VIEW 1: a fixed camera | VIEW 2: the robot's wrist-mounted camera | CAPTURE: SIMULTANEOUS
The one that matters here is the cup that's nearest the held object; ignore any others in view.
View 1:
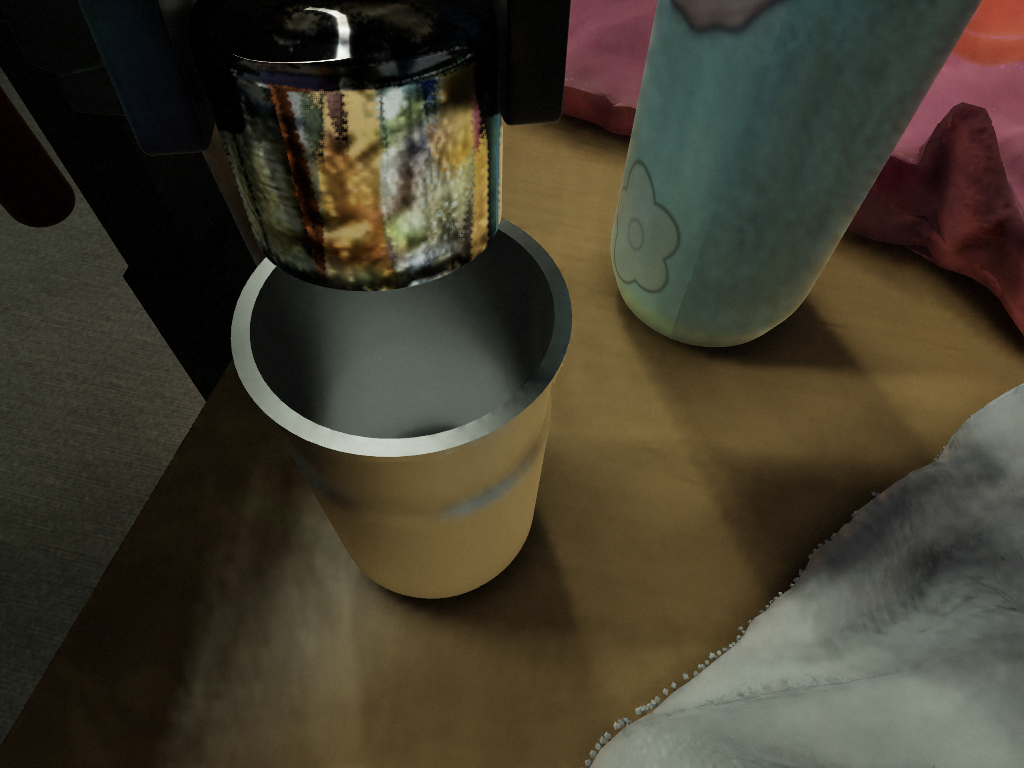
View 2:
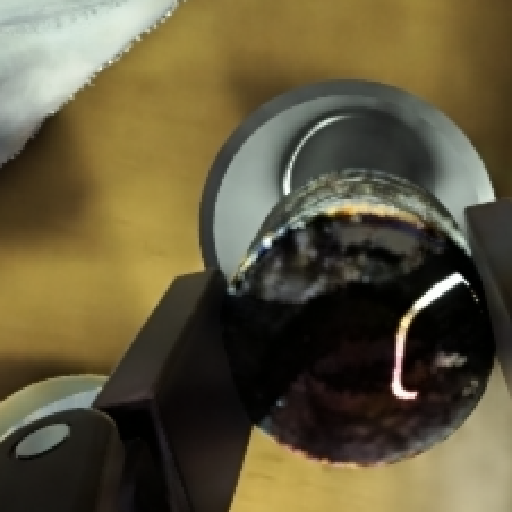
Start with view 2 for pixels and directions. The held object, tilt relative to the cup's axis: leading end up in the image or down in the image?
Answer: up

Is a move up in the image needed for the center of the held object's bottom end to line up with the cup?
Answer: yes

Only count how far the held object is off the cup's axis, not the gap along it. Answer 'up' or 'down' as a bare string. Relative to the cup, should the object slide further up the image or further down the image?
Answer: up

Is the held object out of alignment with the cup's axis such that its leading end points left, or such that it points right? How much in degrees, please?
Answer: 1° left
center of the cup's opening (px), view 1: [405, 310]
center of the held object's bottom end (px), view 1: [380, 213]
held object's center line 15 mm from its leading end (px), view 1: [364, 120]
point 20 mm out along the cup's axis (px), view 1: [389, 219]
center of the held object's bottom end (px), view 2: [359, 275]
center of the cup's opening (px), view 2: [347, 230]
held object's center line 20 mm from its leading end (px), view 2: [359, 320]
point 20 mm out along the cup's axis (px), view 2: [344, 251]
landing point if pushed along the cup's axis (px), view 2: [360, 255]
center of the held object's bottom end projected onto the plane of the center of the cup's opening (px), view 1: [394, 289]

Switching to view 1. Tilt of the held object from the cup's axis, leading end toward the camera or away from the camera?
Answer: toward

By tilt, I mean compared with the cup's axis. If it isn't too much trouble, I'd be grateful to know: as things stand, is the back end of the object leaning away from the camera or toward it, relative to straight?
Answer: Away

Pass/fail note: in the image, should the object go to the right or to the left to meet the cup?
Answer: To the right
